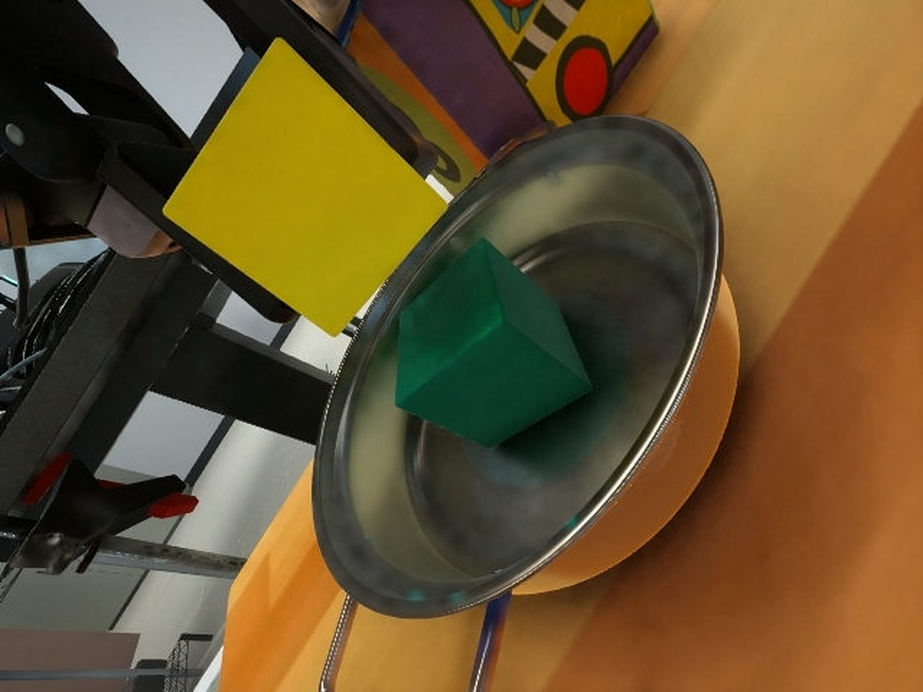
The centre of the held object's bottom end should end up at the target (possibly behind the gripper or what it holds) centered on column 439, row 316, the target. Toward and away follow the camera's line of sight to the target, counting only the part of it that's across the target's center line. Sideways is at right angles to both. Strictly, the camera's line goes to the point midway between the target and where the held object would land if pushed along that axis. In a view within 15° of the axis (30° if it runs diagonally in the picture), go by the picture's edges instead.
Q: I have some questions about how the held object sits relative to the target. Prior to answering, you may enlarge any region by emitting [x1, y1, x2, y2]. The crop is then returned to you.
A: [80, 0, 600, 520]
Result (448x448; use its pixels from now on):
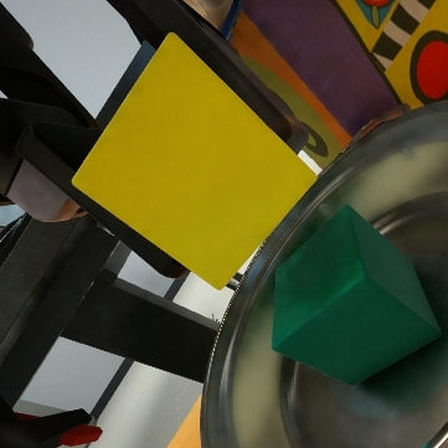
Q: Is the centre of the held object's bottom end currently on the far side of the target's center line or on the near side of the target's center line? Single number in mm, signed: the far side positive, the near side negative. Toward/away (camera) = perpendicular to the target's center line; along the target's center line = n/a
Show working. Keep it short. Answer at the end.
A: Leading end at [270, 225], target at [309, 272]
Gap along the axis ≈ 13.6 mm
Pushed straight on, it lands at [314, 256]
Its miss has a component of 4.8 px to the far side
Scale that way ≈ 1.78 px/mm
Offset = 4.8 / 1.78 = 2.7 mm
Answer: +2.7
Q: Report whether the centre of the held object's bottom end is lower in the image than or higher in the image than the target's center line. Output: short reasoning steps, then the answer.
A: Leading end at [270, 225], target at [309, 272]
Gap along the axis ≈ 13.6 mm
Pushed straight on, it lands at [314, 256]
Its miss has a component of 15.8 px toward the top of the picture
Scale that way ≈ 4.04 px/mm
Offset = 15.8 / 4.04 = 3.9 mm
Answer: Higher
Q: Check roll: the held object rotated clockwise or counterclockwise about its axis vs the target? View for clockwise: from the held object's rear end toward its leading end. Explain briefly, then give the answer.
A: Across its leading end, its midline runs from [231, 271] to [313, 175]
Matched to the target, that would run from [236, 264] to [312, 178]
So it's rolled about 17° counterclockwise
Answer: Counterclockwise
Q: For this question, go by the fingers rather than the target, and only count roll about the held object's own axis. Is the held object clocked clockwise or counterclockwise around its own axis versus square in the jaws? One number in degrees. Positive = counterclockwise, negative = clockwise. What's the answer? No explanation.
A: +10
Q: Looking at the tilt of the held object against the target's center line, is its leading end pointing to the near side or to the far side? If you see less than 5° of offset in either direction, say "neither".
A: Near side
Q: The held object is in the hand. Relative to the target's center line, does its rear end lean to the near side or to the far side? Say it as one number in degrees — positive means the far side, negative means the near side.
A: +12
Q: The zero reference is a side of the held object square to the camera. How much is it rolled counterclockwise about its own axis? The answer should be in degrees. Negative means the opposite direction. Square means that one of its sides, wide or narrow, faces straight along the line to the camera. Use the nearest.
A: -9
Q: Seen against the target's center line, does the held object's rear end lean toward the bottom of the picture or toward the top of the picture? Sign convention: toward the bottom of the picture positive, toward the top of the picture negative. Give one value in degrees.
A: -6
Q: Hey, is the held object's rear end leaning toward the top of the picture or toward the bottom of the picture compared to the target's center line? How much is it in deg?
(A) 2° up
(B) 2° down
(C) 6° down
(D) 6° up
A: D
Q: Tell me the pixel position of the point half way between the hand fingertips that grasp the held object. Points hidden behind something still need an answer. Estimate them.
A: [247, 205]
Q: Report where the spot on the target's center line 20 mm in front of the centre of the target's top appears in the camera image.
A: [239, 224]
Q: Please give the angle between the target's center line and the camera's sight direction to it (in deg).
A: 64°
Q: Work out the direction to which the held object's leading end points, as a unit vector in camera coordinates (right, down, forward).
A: [0.72, 0.60, 0.34]
